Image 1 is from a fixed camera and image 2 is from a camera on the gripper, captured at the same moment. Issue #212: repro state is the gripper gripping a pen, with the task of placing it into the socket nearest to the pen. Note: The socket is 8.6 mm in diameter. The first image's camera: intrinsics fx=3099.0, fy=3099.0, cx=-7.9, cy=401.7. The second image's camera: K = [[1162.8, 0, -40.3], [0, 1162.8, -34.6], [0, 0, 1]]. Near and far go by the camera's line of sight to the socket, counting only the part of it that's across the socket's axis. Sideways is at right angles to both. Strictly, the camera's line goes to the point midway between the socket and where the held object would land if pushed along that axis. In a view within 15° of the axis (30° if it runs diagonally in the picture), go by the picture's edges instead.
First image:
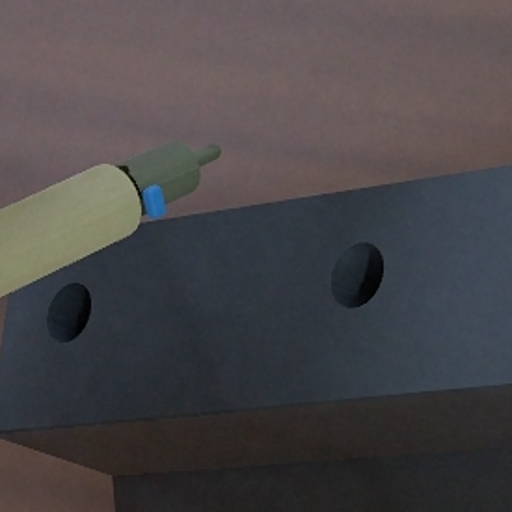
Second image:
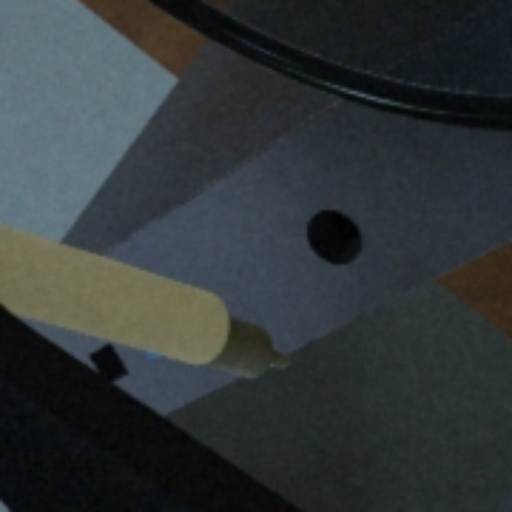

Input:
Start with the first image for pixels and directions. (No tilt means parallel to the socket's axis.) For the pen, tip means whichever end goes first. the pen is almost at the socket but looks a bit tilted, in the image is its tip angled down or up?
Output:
its tip is angled up.
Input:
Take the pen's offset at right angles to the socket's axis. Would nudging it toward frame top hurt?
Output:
Yes
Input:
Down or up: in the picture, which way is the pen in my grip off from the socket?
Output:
up
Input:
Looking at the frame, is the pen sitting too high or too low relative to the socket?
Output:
Too high
